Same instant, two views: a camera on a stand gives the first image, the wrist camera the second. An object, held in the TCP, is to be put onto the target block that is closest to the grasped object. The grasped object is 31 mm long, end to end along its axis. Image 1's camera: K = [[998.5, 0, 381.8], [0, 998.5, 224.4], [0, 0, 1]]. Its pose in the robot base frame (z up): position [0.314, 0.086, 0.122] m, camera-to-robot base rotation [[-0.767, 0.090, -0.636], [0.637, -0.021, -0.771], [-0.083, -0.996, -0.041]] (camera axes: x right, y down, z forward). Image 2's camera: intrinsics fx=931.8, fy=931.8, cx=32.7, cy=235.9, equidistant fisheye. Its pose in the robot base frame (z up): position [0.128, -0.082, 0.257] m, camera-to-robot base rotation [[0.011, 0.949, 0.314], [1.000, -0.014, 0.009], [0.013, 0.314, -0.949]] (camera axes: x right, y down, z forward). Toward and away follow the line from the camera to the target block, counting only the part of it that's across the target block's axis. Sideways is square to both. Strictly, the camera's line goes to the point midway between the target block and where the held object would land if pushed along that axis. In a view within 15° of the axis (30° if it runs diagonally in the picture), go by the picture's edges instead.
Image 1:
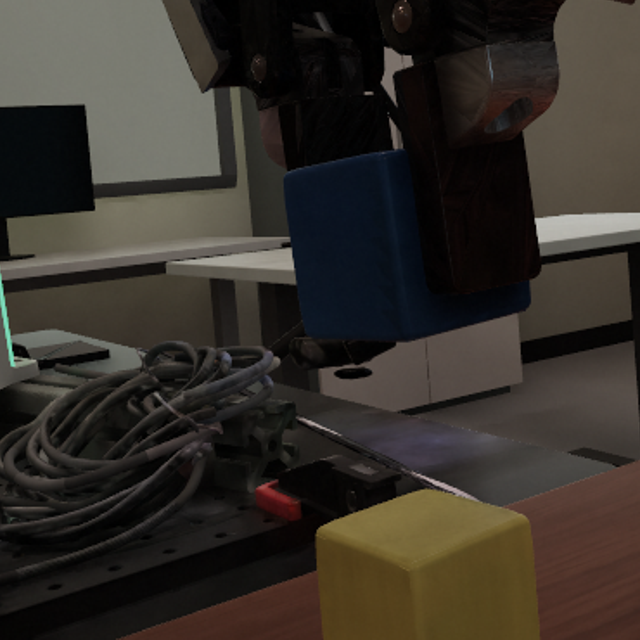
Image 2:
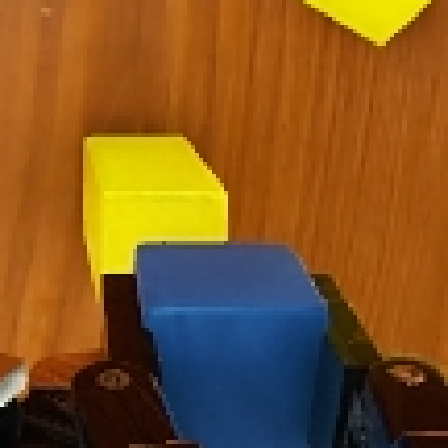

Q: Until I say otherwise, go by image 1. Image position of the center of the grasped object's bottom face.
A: (417, 325)
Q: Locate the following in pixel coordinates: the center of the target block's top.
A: (420, 519)
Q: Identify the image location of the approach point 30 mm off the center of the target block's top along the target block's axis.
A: (407, 356)
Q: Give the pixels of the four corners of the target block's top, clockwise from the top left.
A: (309, 525), (426, 484), (534, 513), (413, 563)
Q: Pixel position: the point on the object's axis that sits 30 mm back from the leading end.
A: (393, 159)
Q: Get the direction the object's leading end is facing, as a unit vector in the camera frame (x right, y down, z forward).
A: [0.15, 0.99, 0.02]
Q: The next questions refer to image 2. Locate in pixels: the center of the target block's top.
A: (164, 254)
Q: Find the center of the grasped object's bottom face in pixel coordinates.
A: (206, 313)
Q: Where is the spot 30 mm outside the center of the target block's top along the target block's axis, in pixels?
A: (186, 305)
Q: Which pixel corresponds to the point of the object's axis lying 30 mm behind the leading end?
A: (230, 392)
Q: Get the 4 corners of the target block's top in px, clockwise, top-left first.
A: (100, 192), (230, 191), (223, 312), (99, 315)
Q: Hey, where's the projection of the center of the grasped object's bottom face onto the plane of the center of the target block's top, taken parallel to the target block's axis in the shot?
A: (177, 251)
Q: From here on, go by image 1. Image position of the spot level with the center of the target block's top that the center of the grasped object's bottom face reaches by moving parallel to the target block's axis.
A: (434, 521)
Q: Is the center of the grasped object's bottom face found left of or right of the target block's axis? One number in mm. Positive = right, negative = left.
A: 2.4
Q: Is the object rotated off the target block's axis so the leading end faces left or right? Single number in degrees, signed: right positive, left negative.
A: 3.6
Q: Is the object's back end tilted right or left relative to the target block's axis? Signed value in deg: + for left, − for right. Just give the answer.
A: 3.6
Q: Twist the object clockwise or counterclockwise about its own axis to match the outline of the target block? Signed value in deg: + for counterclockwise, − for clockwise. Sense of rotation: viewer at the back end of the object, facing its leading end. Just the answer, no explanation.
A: 1.3
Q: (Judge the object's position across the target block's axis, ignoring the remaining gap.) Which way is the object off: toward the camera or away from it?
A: Toward the camera, 1.8 mm.
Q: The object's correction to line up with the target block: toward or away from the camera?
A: Away
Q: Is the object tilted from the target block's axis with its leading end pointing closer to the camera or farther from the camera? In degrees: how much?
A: Closer, 0.9°
